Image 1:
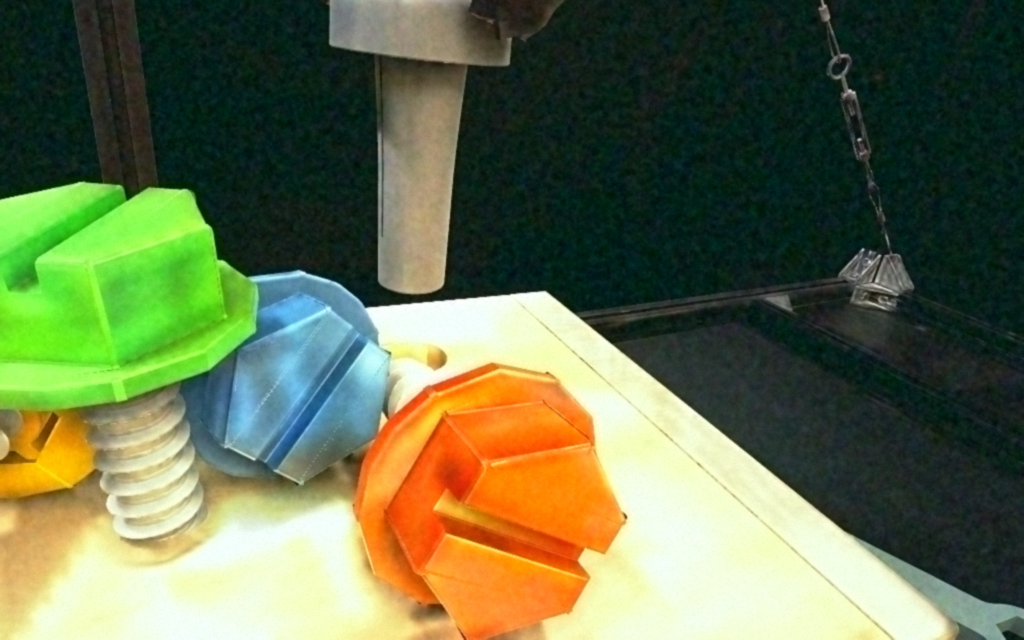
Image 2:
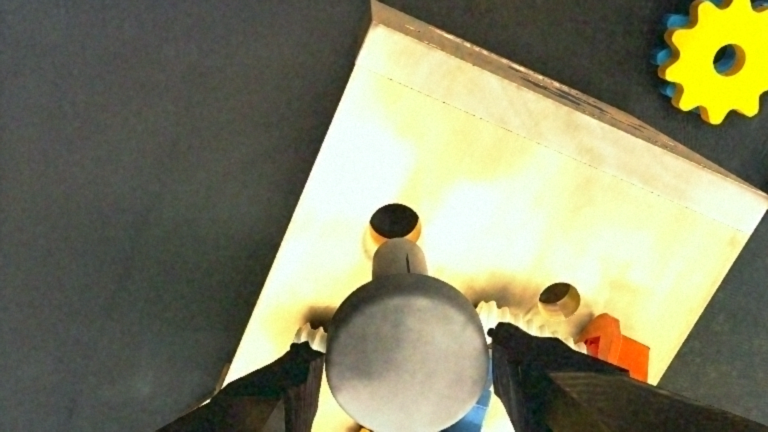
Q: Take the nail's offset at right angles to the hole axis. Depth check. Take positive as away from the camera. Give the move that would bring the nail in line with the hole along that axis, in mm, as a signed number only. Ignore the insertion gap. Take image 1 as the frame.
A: +2
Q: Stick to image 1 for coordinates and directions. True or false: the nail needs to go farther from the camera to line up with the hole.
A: True
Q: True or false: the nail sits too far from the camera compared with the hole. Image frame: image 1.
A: False
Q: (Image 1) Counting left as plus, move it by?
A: -1 mm
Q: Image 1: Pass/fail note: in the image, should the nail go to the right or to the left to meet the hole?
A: To the right
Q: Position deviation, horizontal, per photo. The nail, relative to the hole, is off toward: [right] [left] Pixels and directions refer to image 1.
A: Left
